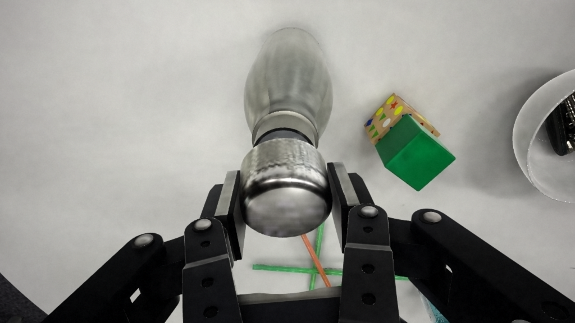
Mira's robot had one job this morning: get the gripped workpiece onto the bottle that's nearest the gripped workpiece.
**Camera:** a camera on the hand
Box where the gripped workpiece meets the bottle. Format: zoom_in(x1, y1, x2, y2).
zoom_in(210, 90, 360, 240)
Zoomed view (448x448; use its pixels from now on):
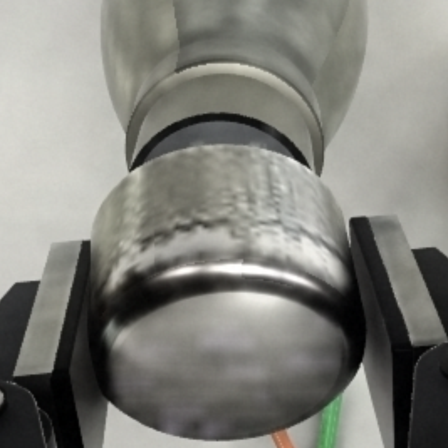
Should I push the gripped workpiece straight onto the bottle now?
No. Swing the gripped workpiece's rear end 6° to the left and 14° toward the viewer, pivoting on its leading end. Then slide it straight on.
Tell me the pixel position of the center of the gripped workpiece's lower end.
[218, 236]
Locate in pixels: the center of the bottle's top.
[220, 201]
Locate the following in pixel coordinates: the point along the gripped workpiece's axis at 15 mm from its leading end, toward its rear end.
[223, 307]
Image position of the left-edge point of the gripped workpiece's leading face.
[91, 236]
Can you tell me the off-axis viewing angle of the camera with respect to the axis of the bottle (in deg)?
28
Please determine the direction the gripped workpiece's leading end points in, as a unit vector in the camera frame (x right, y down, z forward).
[-0.06, -0.67, 0.74]
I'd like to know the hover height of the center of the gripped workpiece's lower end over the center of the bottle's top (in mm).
11.7
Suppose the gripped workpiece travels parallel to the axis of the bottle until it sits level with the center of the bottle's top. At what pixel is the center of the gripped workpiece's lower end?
[220, 201]
